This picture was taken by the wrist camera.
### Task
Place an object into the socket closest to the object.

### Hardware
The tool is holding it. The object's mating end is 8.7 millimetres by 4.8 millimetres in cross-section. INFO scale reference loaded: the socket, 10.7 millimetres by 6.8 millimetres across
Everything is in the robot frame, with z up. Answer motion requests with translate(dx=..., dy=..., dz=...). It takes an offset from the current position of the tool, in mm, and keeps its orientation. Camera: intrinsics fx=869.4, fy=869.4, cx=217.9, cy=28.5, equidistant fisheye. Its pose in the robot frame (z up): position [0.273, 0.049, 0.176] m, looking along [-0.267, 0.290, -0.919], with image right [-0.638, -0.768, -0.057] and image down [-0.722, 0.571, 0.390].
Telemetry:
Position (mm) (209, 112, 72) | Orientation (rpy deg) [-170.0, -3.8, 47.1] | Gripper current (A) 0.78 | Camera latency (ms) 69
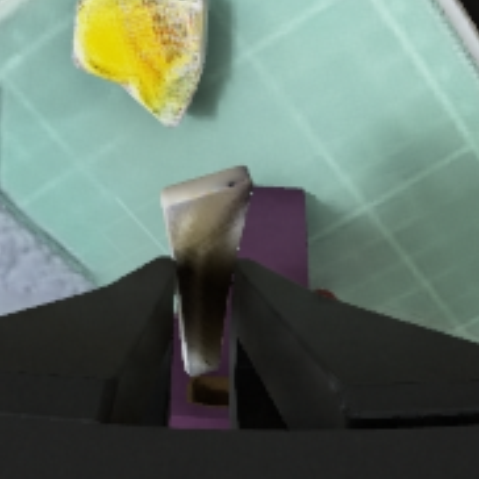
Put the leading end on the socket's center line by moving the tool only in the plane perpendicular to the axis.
translate(dx=-3, dy=-3, dz=2)

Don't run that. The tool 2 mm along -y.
translate(dx=0, dy=-2, dz=0)
